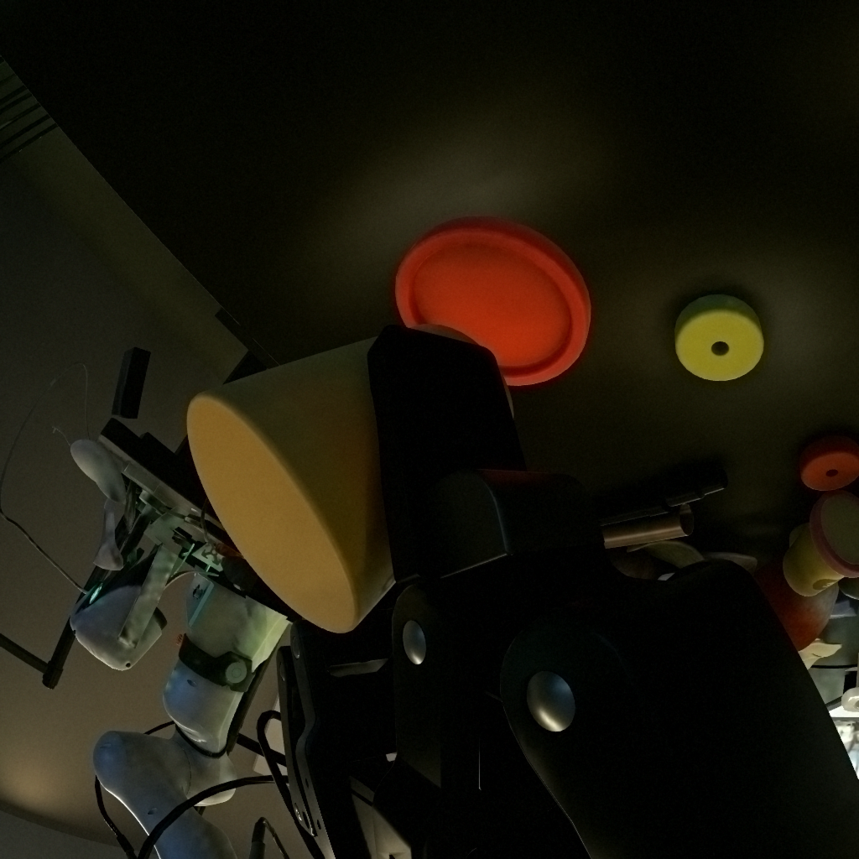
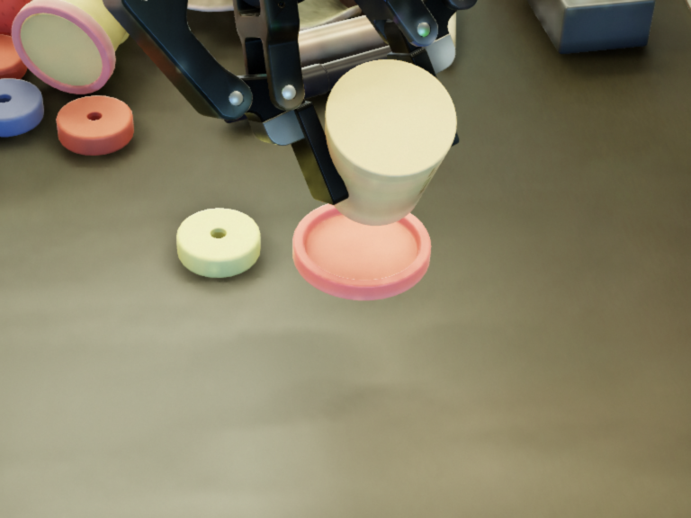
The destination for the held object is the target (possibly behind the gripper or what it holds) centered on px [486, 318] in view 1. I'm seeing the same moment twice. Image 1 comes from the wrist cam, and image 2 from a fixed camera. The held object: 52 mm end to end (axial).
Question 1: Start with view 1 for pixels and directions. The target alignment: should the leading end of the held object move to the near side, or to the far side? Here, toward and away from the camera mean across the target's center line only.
near side

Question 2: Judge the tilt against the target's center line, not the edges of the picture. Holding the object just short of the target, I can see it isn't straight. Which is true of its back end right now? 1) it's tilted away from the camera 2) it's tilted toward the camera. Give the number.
2

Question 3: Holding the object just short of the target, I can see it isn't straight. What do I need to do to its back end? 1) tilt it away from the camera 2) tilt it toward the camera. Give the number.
1

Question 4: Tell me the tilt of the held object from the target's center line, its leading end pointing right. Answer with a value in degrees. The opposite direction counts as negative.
22

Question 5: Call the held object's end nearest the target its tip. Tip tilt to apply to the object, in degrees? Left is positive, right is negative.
+22°
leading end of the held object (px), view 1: (443, 401)
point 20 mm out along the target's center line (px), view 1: (463, 370)
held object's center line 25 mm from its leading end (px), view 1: (369, 449)
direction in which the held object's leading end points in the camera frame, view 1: [0.60, -0.42, 0.68]
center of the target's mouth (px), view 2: (361, 240)
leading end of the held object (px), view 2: (373, 181)
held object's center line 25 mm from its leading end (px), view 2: (381, 151)
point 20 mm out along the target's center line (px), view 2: (363, 200)
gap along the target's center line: 28.1 mm
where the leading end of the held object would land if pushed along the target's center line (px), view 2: (370, 238)
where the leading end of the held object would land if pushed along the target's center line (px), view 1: (478, 323)

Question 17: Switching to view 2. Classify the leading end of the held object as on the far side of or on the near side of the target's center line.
far side

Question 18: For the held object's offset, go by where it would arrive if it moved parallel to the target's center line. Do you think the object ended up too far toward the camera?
No
